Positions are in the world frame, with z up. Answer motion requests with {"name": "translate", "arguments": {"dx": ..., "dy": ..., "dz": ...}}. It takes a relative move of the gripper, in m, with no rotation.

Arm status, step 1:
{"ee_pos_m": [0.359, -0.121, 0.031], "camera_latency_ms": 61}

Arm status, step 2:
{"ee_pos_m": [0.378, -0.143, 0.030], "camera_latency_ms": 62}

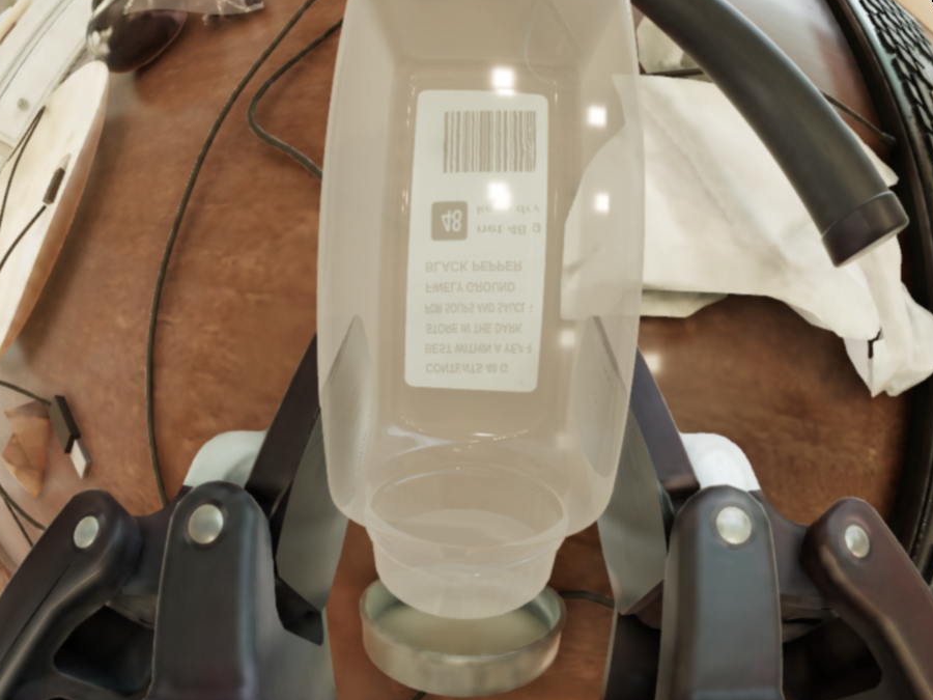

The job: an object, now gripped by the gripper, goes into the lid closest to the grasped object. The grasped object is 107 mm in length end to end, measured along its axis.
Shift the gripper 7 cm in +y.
{"name": "translate", "arguments": {"dx": 0.000, "dy": 0.070, "dz": 0.000}}
